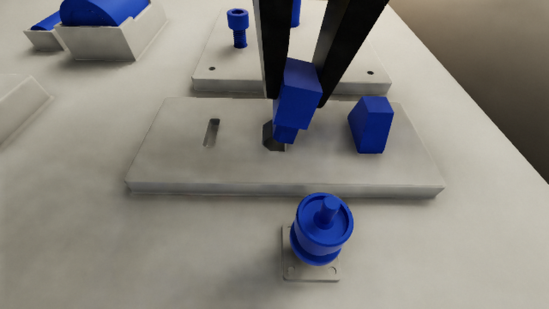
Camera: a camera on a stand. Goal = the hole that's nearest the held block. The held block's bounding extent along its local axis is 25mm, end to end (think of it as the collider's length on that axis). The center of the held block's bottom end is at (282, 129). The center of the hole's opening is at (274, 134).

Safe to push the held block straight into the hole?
No. Tilt the held block's top 11.6° left and 5.2° to the near side, pivoting on its leading end. Move the held block 3.0 mm left. Then slide it straight in.
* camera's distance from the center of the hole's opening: 9.6 cm
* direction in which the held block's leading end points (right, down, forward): [-0.23, 0.68, 0.70]
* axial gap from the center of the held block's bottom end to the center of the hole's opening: 2.7 mm
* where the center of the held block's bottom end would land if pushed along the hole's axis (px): (281, 133)
